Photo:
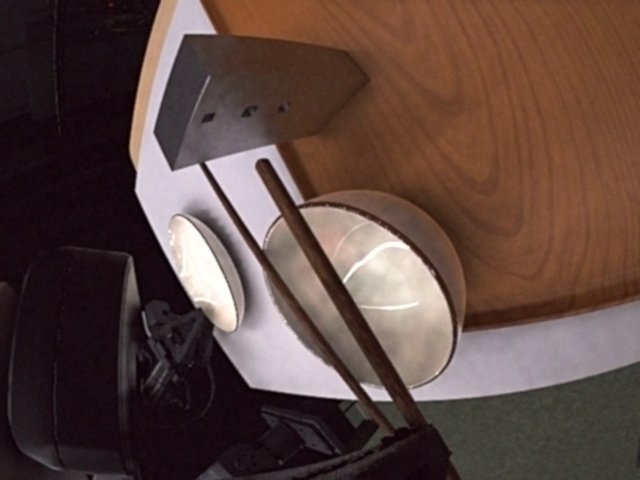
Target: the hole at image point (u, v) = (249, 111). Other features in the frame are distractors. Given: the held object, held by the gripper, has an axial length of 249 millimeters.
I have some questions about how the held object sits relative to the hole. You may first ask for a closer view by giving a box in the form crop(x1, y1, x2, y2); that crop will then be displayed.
crop(170, 50, 330, 210)
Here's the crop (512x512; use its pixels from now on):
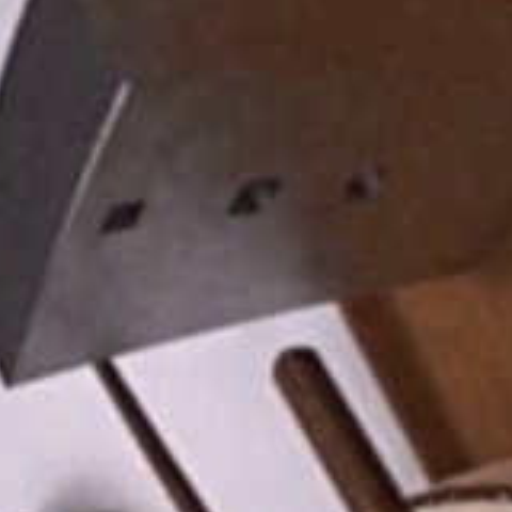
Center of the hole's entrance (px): (254, 197)
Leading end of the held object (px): (291, 360)
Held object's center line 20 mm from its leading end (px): (358, 473)
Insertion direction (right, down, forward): [-0.54, -0.84, 0.02]
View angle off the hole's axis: 61 degrees
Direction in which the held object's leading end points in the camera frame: [-0.50, -0.82, 0.29]
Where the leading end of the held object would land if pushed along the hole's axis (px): (217, 239)
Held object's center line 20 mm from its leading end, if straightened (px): (369, 483)

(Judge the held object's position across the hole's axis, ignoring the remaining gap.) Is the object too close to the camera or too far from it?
Too far

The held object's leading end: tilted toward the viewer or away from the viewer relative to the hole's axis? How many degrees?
Away, 16 degrees

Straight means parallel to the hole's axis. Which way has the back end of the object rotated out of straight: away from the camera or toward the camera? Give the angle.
Toward the camera, 16°

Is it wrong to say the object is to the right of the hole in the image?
Yes

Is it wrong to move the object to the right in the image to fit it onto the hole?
No
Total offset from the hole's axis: 8.8 mm
